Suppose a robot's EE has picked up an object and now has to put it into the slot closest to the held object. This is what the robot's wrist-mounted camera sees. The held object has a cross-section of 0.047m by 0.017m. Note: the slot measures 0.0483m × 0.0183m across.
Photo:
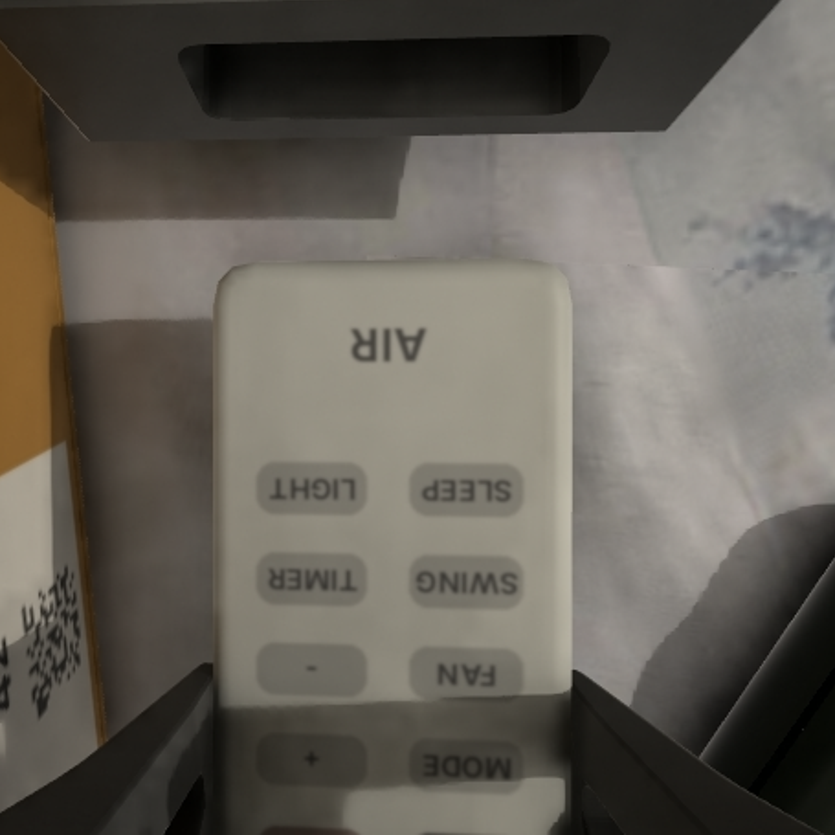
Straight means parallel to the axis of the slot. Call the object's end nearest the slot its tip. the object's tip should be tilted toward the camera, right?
no
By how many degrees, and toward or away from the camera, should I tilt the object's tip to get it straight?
5 degrees, away from the camera.
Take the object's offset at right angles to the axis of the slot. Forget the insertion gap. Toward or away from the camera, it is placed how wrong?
Too far away from the camera
